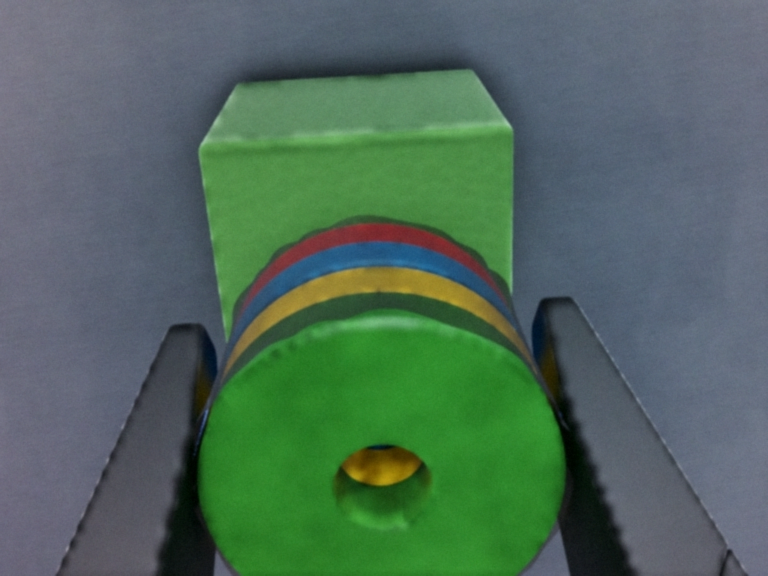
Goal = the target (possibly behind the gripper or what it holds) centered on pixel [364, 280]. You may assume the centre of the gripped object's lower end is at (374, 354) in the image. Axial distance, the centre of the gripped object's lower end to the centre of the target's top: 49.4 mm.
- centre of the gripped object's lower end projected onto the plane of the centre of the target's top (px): (368, 233)

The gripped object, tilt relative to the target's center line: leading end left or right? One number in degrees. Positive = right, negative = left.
0

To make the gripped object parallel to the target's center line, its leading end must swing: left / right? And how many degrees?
0°

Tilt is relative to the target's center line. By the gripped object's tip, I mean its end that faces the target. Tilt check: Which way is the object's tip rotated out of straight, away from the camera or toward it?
The tip is rotated 2° away from the camera.

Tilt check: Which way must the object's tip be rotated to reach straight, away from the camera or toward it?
The tip must be rotated 2° toward the camera.

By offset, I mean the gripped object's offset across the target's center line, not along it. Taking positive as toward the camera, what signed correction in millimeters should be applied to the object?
-10.2 mm

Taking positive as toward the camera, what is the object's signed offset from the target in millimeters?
+10.2 mm
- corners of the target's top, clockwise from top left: (192, 150), (512, 125), (513, 392), (236, 413)
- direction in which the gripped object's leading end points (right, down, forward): [-0.03, -0.39, 0.92]
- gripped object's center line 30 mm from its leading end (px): (380, 472)
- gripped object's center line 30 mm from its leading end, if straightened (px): (380, 479)

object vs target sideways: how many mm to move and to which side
1.2 mm, left
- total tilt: 2°
